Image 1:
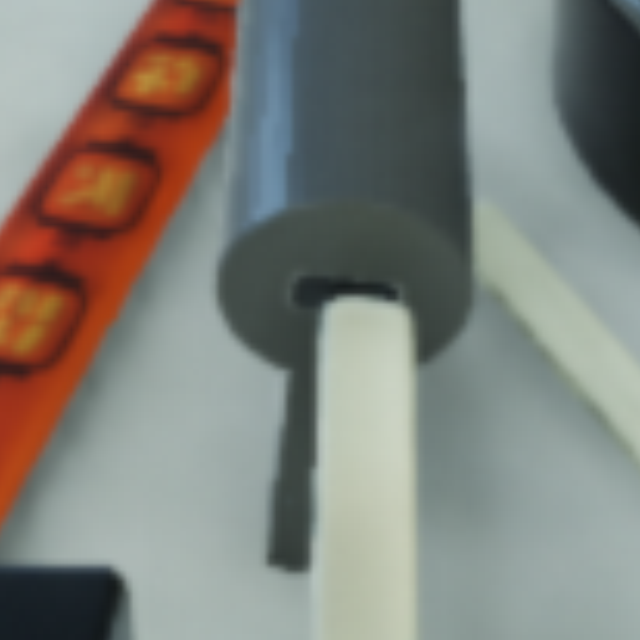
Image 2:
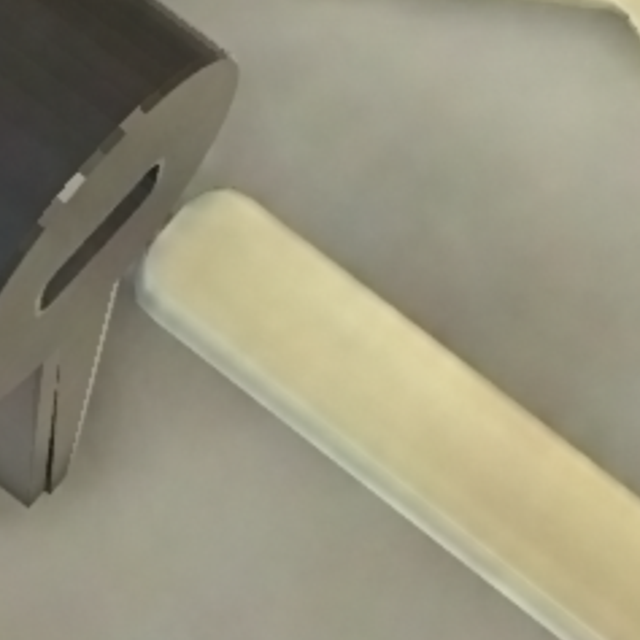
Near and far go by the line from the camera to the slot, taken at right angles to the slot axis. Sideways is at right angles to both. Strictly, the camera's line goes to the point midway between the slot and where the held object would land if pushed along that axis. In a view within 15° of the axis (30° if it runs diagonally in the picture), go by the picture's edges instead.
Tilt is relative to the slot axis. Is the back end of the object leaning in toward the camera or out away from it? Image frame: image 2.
away
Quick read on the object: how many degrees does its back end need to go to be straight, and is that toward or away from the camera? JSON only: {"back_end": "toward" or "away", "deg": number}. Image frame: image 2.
{"back_end": "toward", "deg": 6}
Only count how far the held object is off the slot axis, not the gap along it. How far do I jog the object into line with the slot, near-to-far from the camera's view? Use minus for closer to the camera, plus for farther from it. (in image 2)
+1.7 mm
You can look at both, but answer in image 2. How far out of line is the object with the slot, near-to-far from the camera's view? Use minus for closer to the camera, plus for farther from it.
-1.7 mm
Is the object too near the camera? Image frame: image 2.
Yes
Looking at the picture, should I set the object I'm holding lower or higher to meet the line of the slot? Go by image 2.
lower
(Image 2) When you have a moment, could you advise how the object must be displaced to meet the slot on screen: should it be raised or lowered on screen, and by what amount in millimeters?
Lowered, 2.7 mm
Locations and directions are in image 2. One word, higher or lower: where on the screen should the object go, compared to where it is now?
lower
